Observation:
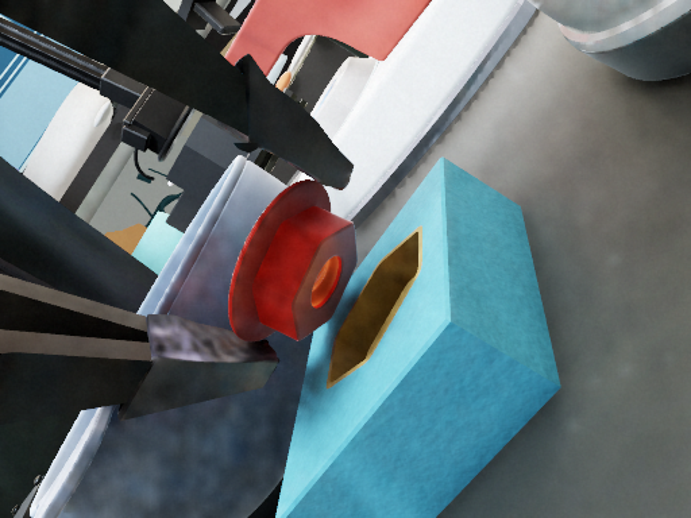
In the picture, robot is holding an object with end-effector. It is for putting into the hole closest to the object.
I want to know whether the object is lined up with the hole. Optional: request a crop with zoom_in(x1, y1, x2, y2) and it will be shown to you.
zoom_in(230, 170, 480, 420)
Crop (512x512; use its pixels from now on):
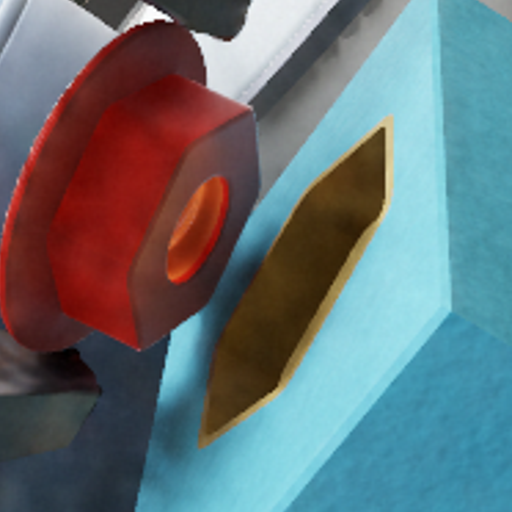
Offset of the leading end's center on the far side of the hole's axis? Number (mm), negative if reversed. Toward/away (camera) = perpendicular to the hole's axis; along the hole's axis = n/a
+14
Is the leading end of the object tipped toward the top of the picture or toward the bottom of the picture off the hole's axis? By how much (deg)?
5° up
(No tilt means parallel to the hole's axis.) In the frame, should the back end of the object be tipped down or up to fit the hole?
up
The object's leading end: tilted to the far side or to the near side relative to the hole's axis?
Near side
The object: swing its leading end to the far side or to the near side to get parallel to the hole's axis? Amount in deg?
32° to the far side
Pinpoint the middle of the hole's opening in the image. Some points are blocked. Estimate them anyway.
(295, 280)
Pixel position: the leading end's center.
(200, 230)
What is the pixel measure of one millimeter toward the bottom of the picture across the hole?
10.6
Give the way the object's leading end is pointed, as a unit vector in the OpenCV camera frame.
[0.85, 0.38, -0.36]
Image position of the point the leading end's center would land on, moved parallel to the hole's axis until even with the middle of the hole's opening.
(263, 268)
